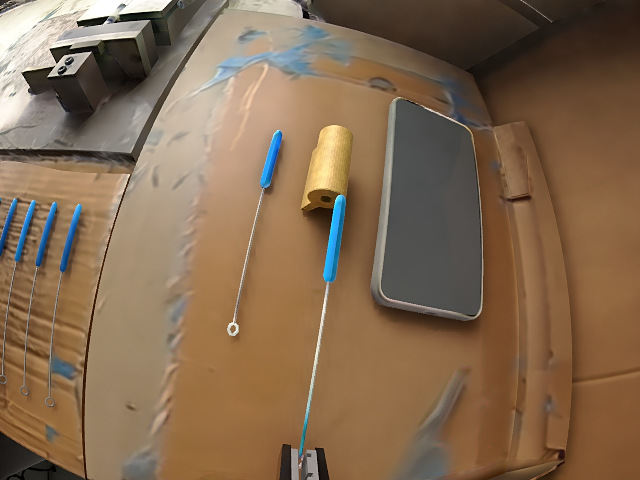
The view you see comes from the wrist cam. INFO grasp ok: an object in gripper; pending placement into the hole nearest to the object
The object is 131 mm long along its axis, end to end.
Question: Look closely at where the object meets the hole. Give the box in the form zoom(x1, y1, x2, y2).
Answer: zoom(310, 140, 410, 240)
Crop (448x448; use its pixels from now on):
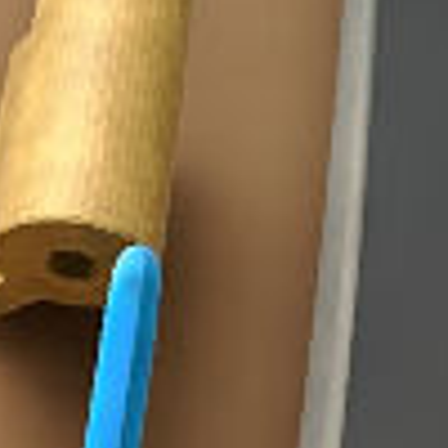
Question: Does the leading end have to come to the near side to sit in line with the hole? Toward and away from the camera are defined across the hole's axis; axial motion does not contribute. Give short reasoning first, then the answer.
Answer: Leading end at [140, 251], hole at [72, 265]
Gap along the axis ≈ 1.4 mm
Pushed straight in, it lands at [142, 241]
Its miss has a component of 35.1 px to the near side
Scale that way ≈ 4.19 px/mm
Offset = 35.1 / 4.19 = 8.4 mm
=> No
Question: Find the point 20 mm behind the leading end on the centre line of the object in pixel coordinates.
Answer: [117, 409]
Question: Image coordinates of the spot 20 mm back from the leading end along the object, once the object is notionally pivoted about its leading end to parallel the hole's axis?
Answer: [118, 412]
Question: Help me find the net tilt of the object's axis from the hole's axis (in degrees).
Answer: 2 degrees
